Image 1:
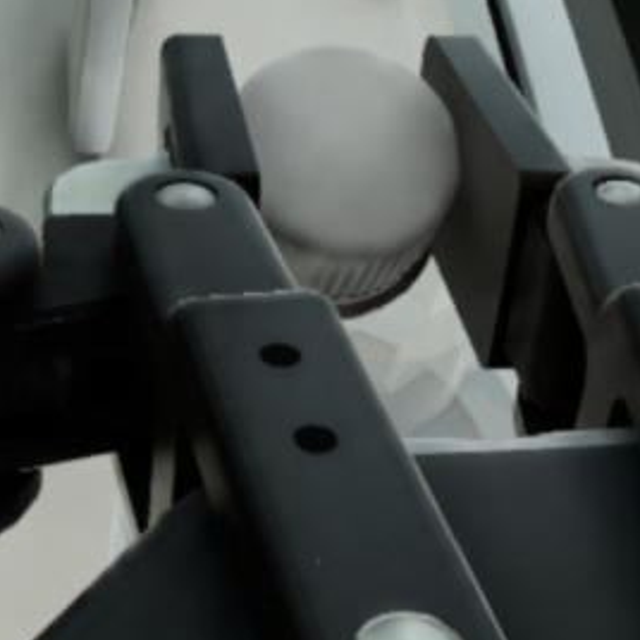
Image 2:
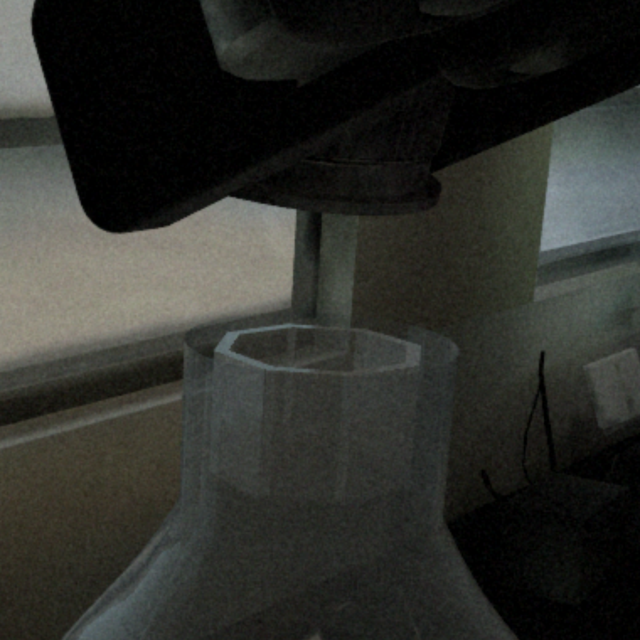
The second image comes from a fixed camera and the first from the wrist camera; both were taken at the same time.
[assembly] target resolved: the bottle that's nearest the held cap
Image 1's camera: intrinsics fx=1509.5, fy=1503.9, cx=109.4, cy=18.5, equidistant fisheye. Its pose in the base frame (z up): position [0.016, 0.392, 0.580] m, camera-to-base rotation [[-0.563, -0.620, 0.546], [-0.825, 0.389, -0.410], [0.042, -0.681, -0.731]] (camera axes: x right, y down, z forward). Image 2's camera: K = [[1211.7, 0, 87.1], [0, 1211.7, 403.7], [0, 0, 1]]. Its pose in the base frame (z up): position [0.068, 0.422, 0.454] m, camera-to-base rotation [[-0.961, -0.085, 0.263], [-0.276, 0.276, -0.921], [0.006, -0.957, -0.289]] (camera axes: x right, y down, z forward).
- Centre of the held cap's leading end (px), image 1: [318, 210]
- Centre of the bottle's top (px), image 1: [383, 271]
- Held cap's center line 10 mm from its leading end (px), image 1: [334, 171]
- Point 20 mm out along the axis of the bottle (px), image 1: [414, 176]
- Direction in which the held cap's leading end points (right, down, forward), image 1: [-0.05, 0.54, 0.84]
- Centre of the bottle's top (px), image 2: [318, 348]
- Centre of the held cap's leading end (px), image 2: [281, 175]
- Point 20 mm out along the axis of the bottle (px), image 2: [331, 147]
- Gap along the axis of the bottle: 18.5 mm
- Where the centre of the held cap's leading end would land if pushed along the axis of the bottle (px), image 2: [271, 374]
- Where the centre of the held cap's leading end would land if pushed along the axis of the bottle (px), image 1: [296, 297]
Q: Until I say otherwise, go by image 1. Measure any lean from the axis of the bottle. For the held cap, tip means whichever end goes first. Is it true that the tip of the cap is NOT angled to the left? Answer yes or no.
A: no
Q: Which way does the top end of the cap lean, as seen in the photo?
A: Right
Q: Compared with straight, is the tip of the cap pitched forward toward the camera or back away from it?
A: The tip is pitched back away from the camera.
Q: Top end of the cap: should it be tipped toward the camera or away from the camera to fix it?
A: away
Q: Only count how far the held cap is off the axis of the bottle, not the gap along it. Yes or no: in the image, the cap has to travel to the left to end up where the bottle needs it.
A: No
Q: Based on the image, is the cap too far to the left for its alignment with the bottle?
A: Yes
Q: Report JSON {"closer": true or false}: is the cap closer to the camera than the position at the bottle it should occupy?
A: {"closer": true}
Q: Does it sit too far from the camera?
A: No.
